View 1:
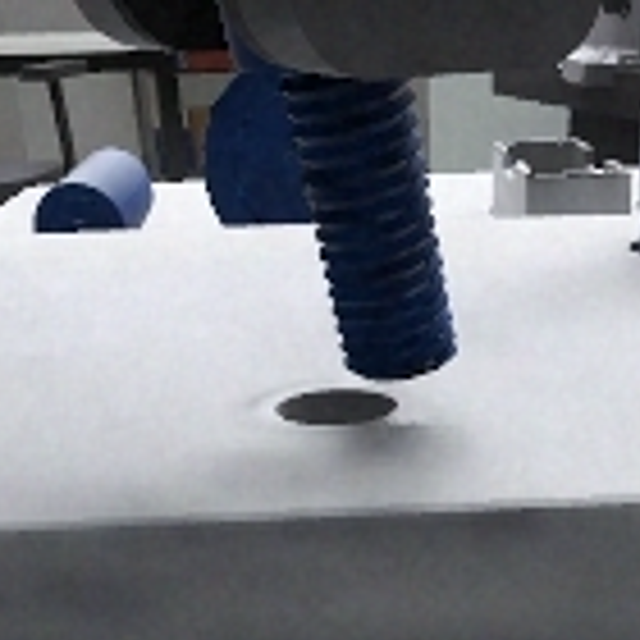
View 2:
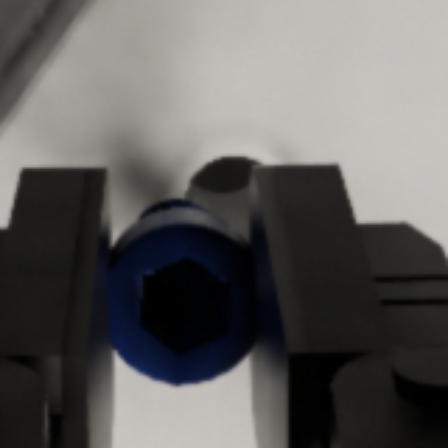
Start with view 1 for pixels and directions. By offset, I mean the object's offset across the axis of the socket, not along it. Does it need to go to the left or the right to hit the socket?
left

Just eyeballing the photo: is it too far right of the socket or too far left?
It's too far right.

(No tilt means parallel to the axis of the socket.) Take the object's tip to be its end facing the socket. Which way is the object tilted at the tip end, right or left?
Right

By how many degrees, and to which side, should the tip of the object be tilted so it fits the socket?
9° to the left

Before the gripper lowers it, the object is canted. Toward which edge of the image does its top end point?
Left

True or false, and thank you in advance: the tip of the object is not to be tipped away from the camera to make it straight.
True

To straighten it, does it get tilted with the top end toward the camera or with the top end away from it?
Top away

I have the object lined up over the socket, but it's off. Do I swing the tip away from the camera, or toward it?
Toward the camera.

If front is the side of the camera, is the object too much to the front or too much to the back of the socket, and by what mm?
Too much to the front, 3 mm.

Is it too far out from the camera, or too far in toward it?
Too far in toward the camera, 3 mm.

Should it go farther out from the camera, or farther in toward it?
Farther out from the camera, 3 mm.
